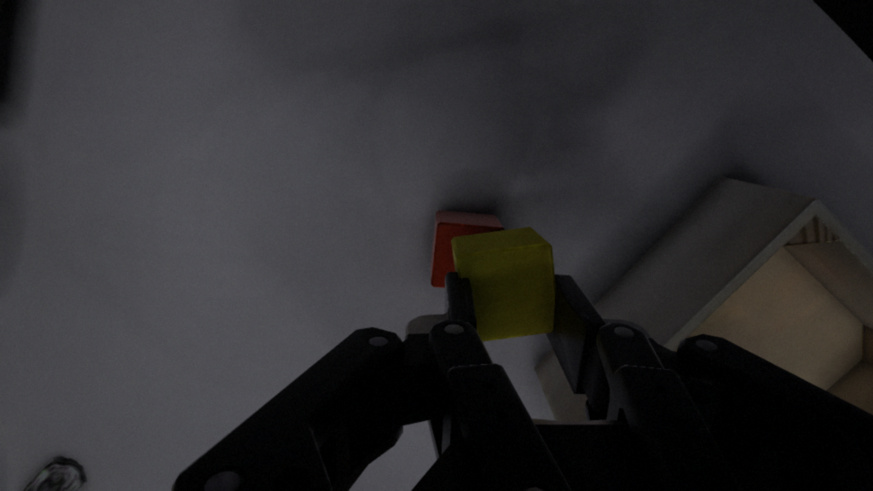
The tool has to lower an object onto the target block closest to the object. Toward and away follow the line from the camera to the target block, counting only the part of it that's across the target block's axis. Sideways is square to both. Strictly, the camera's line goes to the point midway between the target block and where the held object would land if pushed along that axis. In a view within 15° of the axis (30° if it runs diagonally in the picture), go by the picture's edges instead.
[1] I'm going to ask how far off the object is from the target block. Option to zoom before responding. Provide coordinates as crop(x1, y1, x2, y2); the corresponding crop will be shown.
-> crop(410, 160, 580, 330)
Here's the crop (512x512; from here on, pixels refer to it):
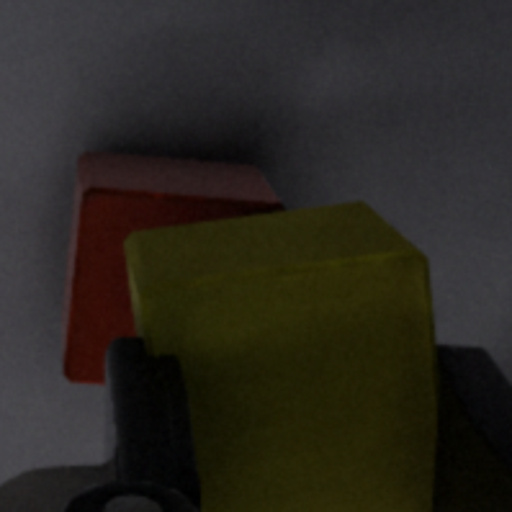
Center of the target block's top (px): (174,295)
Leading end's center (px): (259,333)
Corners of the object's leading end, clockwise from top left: (122,231), (371,197), (392,431), (151,464)
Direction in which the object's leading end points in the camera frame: [-0.03, -0.23, 0.97]
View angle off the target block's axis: 17°
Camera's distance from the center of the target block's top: 22.1 cm
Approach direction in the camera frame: [-0.02, -0.25, 0.97]
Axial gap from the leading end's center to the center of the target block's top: 31 mm
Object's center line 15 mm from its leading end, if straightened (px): (277,373)
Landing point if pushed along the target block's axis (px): (230,267)
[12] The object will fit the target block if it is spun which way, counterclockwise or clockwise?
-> clockwise
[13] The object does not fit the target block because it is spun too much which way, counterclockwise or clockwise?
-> counterclockwise
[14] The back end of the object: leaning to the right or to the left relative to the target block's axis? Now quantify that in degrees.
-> 1° right
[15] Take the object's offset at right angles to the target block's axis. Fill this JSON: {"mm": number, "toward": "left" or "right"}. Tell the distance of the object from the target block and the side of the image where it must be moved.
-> {"mm": 9, "toward": "left"}
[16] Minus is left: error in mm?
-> 9 mm
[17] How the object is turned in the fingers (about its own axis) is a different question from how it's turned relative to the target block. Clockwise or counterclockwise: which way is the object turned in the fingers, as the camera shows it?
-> counterclockwise
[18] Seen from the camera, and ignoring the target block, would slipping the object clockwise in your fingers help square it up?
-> Yes
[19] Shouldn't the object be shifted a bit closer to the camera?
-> No
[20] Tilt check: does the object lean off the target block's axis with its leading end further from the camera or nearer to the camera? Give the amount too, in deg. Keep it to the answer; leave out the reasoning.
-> 1° further
